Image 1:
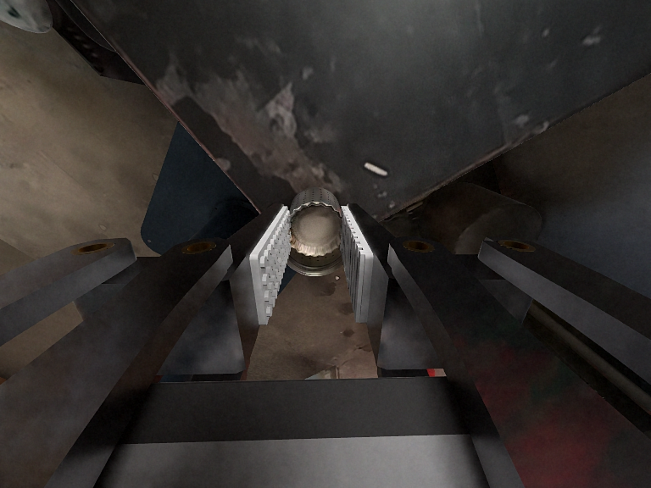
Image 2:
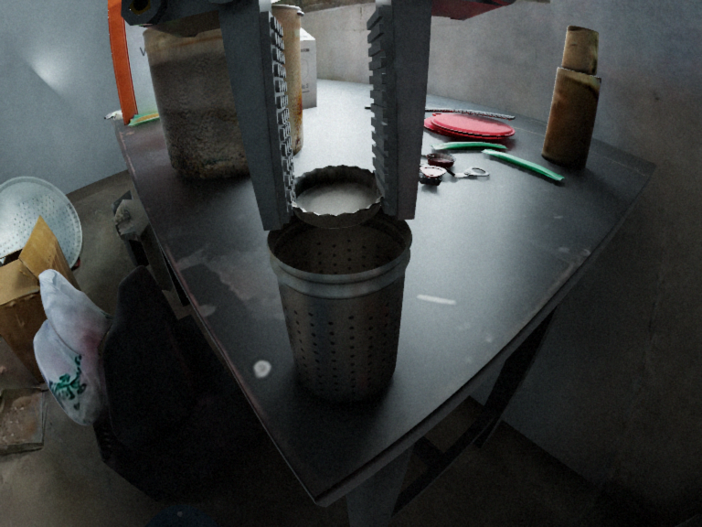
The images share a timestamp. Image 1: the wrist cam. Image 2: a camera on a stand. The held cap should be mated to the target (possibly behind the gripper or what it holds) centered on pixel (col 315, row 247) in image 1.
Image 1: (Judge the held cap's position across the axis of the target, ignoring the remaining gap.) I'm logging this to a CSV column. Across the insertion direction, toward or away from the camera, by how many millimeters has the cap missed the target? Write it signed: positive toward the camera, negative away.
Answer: 13.1
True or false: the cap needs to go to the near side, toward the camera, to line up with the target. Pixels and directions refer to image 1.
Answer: False
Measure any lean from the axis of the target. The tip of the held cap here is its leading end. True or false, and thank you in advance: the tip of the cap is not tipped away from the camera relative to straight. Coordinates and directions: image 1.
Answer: True
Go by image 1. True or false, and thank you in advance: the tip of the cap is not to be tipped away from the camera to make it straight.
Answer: False
